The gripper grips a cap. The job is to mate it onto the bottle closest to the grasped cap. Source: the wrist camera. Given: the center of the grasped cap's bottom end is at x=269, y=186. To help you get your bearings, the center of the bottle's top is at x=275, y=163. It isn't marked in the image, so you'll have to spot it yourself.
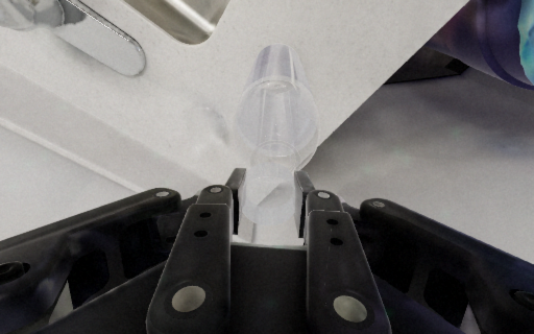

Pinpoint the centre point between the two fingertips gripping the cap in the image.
x=269, y=184

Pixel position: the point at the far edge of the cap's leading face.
x=268, y=208

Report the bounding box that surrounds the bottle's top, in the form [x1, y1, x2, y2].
[249, 141, 300, 183]

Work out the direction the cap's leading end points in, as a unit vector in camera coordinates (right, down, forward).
[0.03, -0.39, 0.92]

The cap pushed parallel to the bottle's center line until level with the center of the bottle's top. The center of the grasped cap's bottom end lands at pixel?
x=270, y=163

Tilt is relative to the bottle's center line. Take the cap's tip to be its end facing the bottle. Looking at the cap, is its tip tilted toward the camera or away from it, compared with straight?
away

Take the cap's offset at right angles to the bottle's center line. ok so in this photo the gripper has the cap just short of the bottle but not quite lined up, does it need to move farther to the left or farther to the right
farther to the right

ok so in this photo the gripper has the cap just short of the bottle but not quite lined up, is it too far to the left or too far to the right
too far to the left
